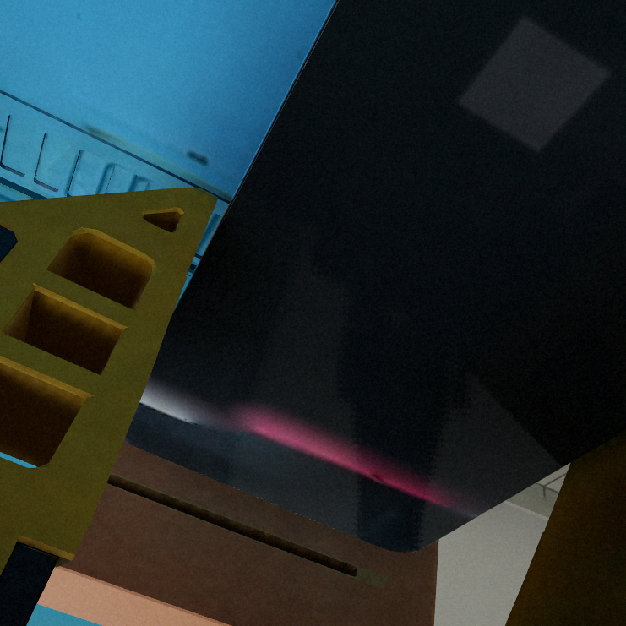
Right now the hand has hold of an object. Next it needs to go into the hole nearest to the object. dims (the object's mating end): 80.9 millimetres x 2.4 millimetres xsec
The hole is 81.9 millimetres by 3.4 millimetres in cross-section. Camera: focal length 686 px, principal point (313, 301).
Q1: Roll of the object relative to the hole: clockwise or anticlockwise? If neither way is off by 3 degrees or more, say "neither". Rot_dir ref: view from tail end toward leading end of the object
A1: neither
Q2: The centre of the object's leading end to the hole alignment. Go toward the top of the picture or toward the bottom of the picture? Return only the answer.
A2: up
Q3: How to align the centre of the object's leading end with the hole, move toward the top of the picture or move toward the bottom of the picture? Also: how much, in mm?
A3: up, 7.0 mm
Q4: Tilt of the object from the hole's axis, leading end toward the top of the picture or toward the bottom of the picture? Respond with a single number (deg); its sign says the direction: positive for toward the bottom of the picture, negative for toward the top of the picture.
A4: 1
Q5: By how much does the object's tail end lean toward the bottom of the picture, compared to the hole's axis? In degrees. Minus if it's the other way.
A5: -1
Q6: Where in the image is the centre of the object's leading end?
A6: (265, 497)
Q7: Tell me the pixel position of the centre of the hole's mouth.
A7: (235, 526)
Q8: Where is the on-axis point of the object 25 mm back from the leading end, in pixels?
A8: (309, 455)
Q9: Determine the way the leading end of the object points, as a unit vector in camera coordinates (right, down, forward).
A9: [-0.43, 0.57, 0.70]
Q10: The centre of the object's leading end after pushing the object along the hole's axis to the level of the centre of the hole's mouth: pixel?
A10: (211, 547)
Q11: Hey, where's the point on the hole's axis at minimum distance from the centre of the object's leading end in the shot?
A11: (291, 475)
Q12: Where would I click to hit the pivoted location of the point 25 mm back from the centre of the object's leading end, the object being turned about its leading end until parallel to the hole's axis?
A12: (309, 457)
